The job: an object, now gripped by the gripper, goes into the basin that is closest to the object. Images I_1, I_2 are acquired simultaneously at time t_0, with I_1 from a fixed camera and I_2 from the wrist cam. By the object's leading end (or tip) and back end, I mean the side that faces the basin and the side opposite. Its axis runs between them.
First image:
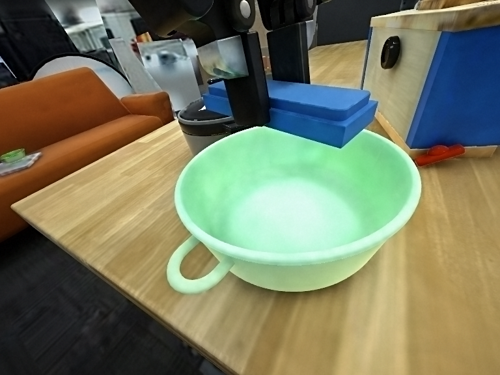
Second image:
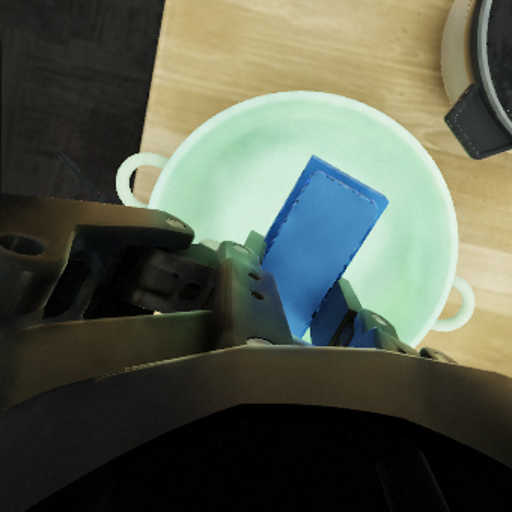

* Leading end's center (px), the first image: (274, 114)
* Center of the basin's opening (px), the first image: (283, 162)
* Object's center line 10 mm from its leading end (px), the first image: (274, 96)
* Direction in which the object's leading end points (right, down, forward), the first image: [0.11, 0.76, 0.64]
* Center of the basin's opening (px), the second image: (301, 252)
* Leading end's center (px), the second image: (287, 277)
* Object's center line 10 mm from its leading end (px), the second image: (285, 288)
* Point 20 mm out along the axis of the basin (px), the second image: (301, 267)
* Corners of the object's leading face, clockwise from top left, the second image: (312, 153), (385, 195), (264, 384), (198, 350)
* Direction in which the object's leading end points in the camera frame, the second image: [0.02, -0.21, 0.98]
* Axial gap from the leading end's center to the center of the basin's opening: 35.9 mm
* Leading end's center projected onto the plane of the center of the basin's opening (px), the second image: (289, 248)
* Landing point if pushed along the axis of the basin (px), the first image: (279, 166)
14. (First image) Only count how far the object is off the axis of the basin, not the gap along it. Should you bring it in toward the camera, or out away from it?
Out away from it
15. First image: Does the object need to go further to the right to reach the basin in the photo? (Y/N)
Y
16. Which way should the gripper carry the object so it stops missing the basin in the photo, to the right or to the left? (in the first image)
It should carry it to the right.
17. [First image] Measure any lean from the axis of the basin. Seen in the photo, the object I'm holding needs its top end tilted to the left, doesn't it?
Yes
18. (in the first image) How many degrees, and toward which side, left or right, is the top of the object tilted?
3 degrees, right
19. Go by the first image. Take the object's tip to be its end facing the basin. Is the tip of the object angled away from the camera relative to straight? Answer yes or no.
yes
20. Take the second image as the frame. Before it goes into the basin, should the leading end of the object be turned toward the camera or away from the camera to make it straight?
away
